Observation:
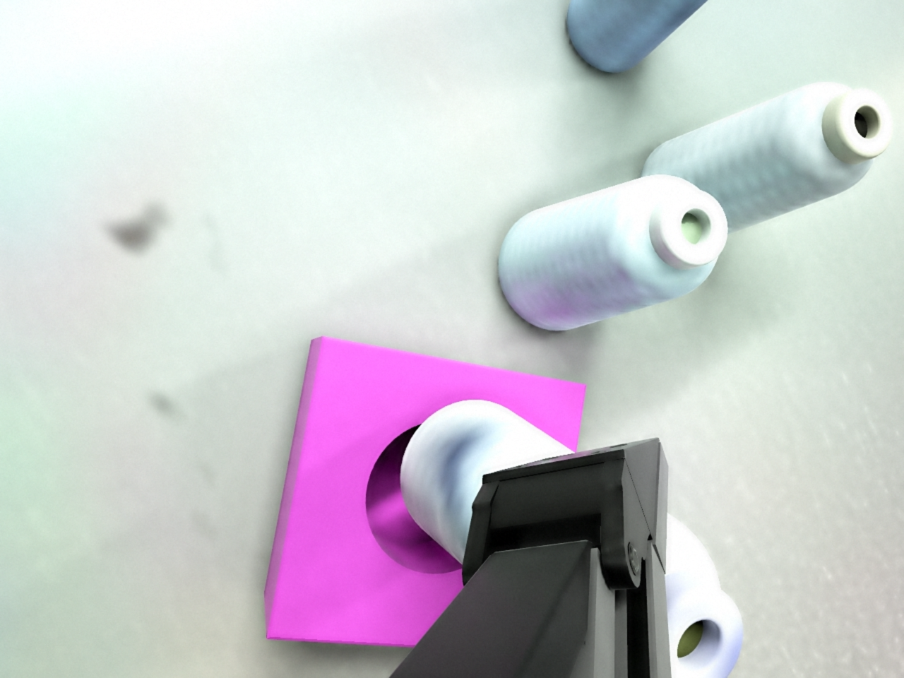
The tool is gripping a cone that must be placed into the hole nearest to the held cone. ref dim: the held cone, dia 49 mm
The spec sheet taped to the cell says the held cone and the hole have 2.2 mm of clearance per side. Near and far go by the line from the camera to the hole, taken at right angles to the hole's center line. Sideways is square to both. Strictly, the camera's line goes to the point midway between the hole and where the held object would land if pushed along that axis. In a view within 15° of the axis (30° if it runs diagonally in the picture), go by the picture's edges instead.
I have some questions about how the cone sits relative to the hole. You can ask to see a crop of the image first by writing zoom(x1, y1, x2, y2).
zoom(280, 198, 760, 678)
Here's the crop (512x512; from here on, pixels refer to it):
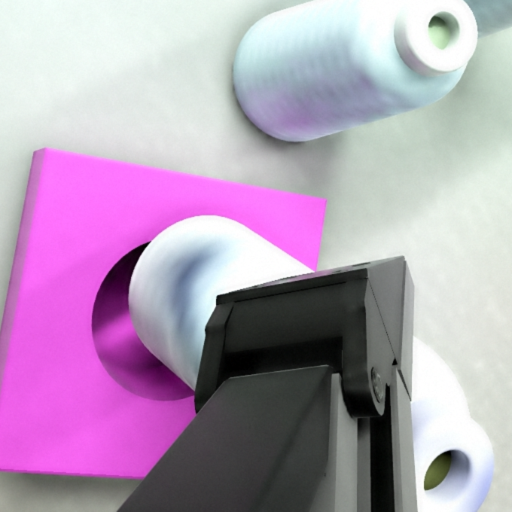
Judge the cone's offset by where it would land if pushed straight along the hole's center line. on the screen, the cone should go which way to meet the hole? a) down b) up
a
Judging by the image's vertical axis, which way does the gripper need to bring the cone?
Down
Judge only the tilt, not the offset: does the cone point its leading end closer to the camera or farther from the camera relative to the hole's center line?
closer
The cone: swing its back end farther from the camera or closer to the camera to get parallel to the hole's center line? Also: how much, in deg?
closer, 7°
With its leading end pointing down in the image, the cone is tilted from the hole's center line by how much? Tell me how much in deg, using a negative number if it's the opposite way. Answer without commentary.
-4
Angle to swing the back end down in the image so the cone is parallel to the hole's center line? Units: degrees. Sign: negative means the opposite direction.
-4
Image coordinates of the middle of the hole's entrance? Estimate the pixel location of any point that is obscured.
[172, 318]
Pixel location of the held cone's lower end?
[200, 289]
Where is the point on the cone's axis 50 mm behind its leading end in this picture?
[271, 344]
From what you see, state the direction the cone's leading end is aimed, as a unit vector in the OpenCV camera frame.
[-0.34, -0.09, 0.94]
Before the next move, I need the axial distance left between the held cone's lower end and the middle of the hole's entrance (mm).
9.7 mm
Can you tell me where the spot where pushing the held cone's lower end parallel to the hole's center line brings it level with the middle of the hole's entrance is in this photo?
[191, 284]
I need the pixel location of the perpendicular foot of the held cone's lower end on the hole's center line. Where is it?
[180, 324]
